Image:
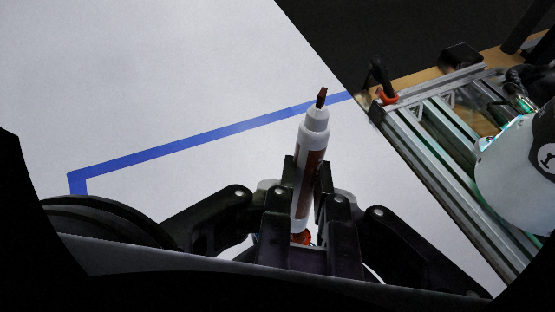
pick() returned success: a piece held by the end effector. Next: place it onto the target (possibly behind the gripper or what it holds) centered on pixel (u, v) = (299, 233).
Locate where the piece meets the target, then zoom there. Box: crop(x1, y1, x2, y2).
crop(250, 170, 350, 270)
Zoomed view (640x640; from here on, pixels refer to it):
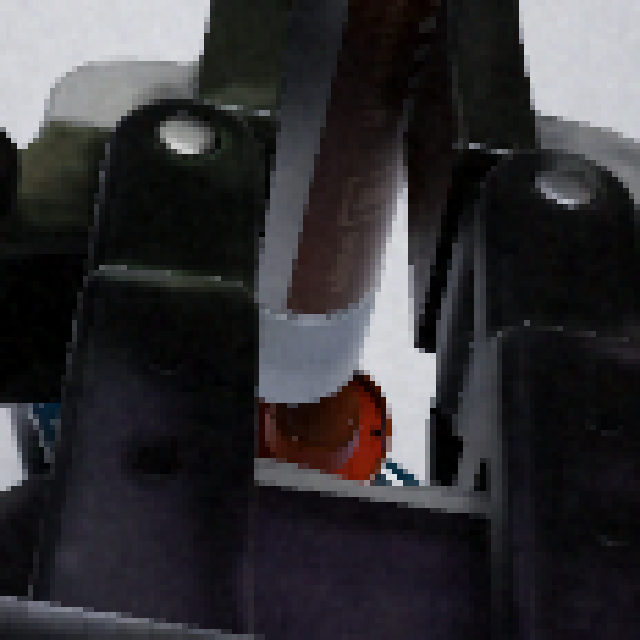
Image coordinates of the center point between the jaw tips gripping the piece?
(350, 14)
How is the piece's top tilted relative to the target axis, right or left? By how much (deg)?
0°
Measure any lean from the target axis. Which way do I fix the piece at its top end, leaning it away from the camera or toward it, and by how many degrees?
Toward the camera, 11°
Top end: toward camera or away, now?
away
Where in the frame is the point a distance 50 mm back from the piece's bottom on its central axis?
(346, 48)
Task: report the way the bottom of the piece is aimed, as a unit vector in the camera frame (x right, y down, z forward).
[-0.08, 0.72, 0.69]
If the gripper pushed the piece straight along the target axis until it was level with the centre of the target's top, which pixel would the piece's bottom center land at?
(282, 350)
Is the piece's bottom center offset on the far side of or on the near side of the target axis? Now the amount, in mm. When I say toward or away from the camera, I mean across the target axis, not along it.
Far side, 5.7 mm
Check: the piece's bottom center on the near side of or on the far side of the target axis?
Far side
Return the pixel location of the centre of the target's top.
(317, 406)
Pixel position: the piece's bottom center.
(285, 337)
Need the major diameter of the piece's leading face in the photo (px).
157 px
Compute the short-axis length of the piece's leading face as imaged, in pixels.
130 px
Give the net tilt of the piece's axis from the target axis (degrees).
11°
